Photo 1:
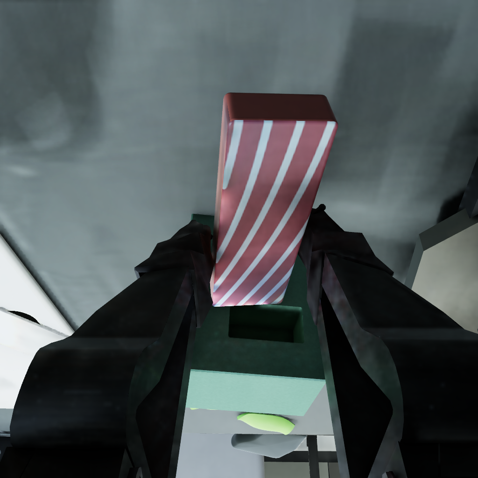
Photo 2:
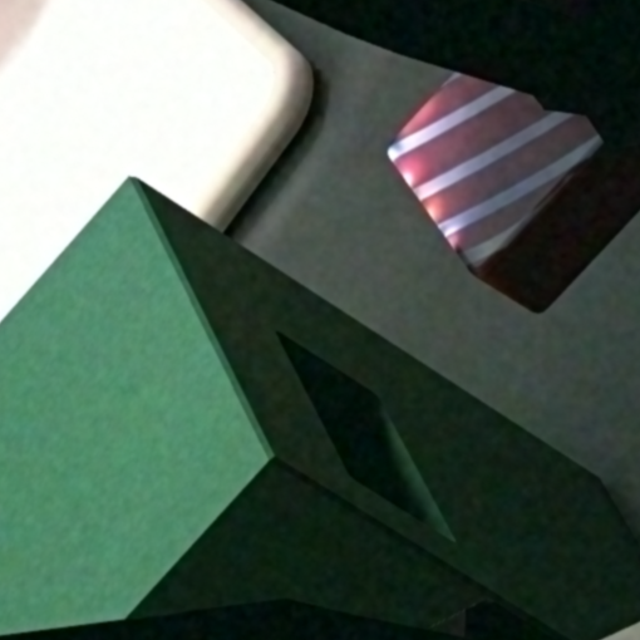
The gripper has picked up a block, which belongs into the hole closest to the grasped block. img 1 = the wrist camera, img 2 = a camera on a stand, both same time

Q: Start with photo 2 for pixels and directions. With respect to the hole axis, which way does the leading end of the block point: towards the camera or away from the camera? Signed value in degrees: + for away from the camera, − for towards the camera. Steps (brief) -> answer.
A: If it were straight, the block would be seen about 78° from end-on
It's seen about 78° from end-on
Its back end leans 78 - 78 = 0°
Final answer: 0
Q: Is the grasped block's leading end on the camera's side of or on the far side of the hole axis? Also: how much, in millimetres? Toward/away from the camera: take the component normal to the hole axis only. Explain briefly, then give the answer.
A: Photo 2: leading end at [459, 233], hole at [364, 434]
Photo 1: leading end at [245, 292], hole at [266, 321]
Let g be the gap along the axis, d the offset away from photo 2's camera, and s the offset to the right in photo 2
s ≈ -7.0 mm
In photo 2 it looks 23.1 mm out along the axis: 0.97 g + 0.25 d = 23.1
In photo 1 it looks -10.2 mm across the axis (right is positive): -0.94 d + 0.34 s = -10.2
Solving: g = 21.7 mm, d = 8.3 mm
Final answer: Far side, 8.3 mm
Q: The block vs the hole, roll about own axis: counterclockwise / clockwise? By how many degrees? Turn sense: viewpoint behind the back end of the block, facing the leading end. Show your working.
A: Across its leading end, its midline runs from [426, 213] to [492, 254]
Matched to the hole, that would run from [423, 208] to [495, 258]
So it's rolled about 9° counterclockwise
Final answer: Counterclockwise, 9°
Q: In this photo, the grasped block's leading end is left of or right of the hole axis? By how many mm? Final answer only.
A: Left, 7.0 mm
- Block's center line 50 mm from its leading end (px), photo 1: [264, 190]
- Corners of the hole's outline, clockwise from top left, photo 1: [230, 301], [302, 307], [304, 343], [228, 337]
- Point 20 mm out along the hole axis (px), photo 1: [274, 295]
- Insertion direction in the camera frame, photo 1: [-0.10, 0.63, 0.77]
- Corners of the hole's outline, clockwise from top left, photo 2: [273, 328], [377, 394], [457, 544], [350, 477]
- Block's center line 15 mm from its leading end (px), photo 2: [552, 134]
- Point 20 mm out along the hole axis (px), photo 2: [485, 301]
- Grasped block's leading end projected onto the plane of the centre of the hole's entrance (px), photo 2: [329, 377]
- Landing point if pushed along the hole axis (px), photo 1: [239, 321]
